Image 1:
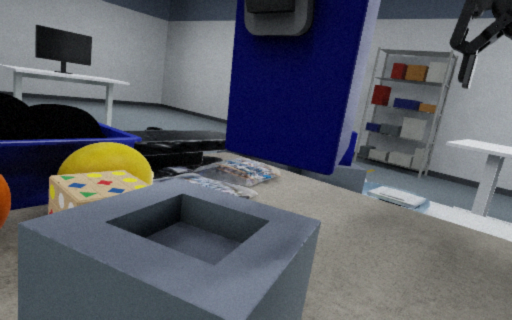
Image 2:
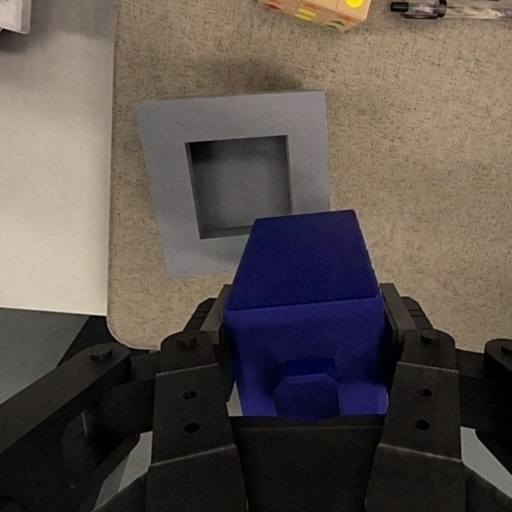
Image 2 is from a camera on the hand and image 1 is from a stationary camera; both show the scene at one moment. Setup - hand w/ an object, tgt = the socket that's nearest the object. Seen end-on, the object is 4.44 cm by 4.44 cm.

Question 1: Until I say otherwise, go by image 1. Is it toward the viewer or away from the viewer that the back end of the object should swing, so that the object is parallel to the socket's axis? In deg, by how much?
8° away
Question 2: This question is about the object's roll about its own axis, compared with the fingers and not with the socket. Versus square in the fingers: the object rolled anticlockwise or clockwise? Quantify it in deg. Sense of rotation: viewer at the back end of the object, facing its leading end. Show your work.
Across its leading end, its midline runs from (245, 138) to (341, 160)
Square in the fingers, that would run from (247, 137) to (340, 161)
So it's rolled about 6° anticlockwise
Final answer: 6° anticlockwise
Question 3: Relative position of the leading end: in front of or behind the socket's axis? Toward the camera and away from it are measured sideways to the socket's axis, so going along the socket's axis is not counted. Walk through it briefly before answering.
Image 1: leading end at (291, 148), socket at (195, 221)
Image 2: leading end at (309, 259), socket at (242, 188)
Let g be the gap along the axis, d the offset away from image 1's camera, and s the offset to the right in image 1
s ≈ 36.3 mm
In image 1 it looks 35.2 mm out along the axis: 0.92 g + 0.4 d - 0.06 s = 35.2
In image 2 it looks 30.6 mm across the axis (right is positive): 0.85 d + 0.52 s = 30.6
Solving: g = 34.6 mm, d = 13.8 mm
Final answer: behind
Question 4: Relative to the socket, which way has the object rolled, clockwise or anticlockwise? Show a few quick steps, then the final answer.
Across its leading end, its midline runs from (245, 138) to (341, 160)
Matched to the socket, that would run from (246, 137) to (341, 160)
So it's rolled about 2° anticlockwise
Final answer: anticlockwise
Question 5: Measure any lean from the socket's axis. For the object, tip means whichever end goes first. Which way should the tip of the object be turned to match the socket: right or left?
Left
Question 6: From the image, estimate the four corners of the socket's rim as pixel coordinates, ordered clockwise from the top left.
(103, 222), (182, 193), (270, 221), (214, 266)
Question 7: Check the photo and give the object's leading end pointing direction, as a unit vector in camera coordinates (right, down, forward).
[-0.11, 0.93, 0.34]
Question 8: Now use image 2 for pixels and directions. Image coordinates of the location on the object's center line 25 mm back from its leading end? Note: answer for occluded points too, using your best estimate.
(309, 284)
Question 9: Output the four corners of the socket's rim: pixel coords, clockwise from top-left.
(183, 142), (288, 134), (295, 229), (199, 239)
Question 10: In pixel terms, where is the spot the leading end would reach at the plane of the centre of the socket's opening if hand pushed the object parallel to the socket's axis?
(300, 234)
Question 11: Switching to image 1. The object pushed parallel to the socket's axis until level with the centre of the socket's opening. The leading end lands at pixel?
(278, 221)
